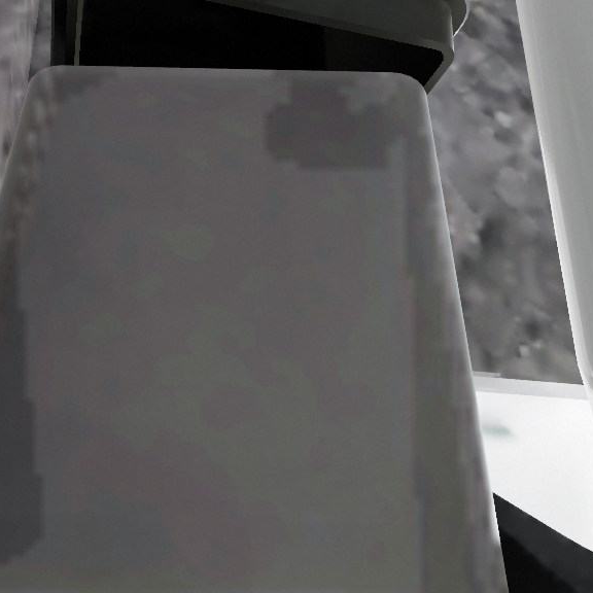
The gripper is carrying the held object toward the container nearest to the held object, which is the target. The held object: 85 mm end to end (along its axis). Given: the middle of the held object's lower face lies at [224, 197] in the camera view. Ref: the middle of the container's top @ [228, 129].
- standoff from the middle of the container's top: 5.3 mm
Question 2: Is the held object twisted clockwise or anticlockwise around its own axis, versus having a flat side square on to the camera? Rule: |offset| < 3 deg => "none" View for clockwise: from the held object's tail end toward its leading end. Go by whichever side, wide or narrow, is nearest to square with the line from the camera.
none
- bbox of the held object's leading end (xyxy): [18, 61, 436, 287]
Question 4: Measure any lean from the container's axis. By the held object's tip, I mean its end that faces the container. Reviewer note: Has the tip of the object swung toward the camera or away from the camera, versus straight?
The tip has swung 6.8° away from the camera.
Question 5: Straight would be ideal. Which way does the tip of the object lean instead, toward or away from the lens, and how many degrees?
Away from the lens, 6.8°
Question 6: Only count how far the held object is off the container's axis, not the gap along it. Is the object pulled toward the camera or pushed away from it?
pushed
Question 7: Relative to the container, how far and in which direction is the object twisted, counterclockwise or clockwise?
It's twisted 14.5° counterclockwise.
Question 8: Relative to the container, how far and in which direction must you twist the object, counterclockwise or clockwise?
Twist it 14.5° clockwise.
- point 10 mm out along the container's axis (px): [226, 174]
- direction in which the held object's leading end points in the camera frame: [0.05, -0.86, 0.51]
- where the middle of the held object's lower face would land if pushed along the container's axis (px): [225, 175]
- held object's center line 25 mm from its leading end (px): [219, 302]
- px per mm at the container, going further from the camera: 3.4
